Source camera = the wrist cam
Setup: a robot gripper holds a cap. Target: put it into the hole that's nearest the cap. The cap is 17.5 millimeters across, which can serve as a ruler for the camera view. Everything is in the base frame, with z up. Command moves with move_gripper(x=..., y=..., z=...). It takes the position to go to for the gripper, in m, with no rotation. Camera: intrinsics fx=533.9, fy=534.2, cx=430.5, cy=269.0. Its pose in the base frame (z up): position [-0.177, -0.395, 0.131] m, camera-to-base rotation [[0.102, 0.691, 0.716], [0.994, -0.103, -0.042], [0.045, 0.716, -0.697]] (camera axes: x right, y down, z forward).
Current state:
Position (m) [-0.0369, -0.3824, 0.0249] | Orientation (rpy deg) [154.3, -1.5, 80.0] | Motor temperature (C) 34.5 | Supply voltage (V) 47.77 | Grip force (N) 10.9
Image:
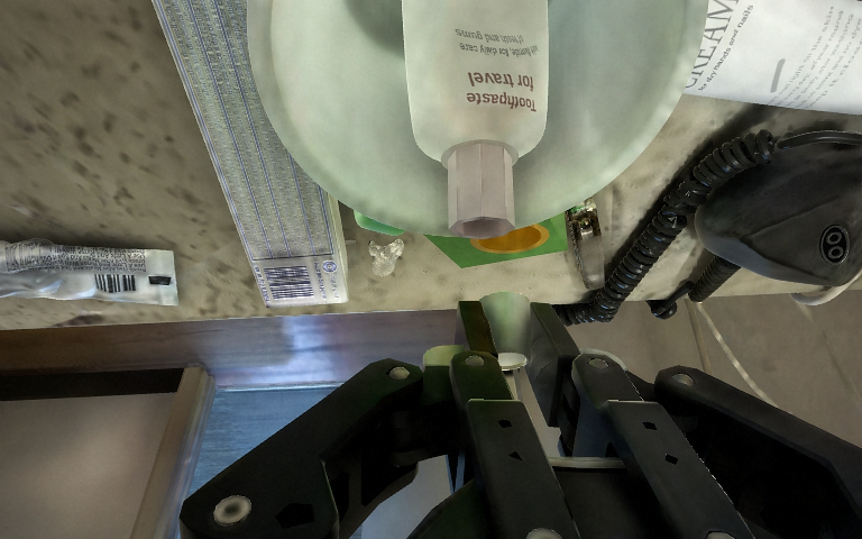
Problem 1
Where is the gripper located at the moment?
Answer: [-0.0369, -0.3824, 0.0249]

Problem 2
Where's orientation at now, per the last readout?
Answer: [154.3, -1.5, 80.0]

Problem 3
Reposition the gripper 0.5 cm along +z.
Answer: move_gripper(x=-0.0369, y=-0.3824, z=0.0299)

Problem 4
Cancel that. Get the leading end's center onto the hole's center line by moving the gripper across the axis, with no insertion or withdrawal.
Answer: move_gripper(x=-0.0375, y=-0.3791, z=0.0254)
